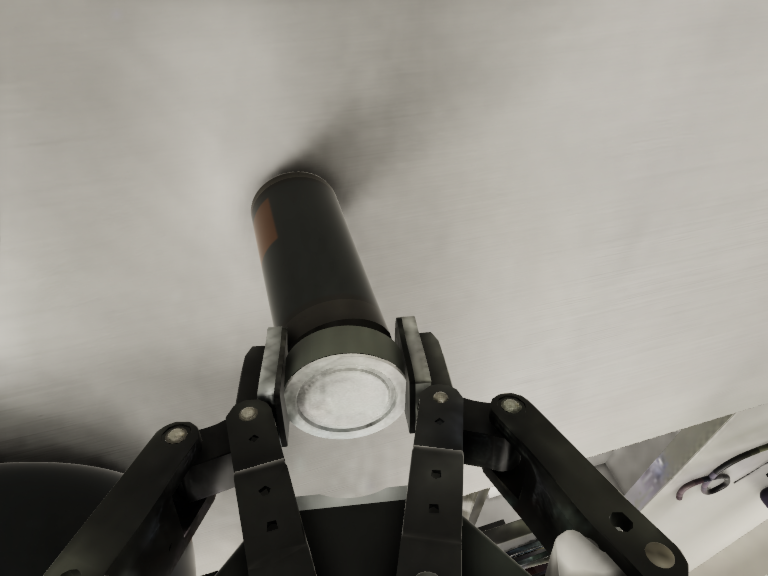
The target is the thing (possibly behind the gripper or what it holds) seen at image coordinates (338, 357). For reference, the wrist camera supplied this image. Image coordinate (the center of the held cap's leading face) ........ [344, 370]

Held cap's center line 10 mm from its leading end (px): [346, 393]
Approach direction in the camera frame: [-0.29, -0.70, 0.66]
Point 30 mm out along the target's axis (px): [360, 430]
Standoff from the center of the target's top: 10 mm
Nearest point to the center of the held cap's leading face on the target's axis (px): [345, 380]
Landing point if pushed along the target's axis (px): [337, 346]
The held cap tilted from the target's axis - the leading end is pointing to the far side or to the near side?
Far side
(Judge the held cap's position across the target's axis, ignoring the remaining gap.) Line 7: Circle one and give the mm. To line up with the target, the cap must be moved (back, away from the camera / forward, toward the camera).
Back, away from the camera, 6 mm
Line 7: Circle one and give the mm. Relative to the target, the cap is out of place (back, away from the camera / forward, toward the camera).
Forward, toward the camera, 6 mm
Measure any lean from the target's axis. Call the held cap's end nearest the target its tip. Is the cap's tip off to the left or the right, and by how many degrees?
The right, 9°
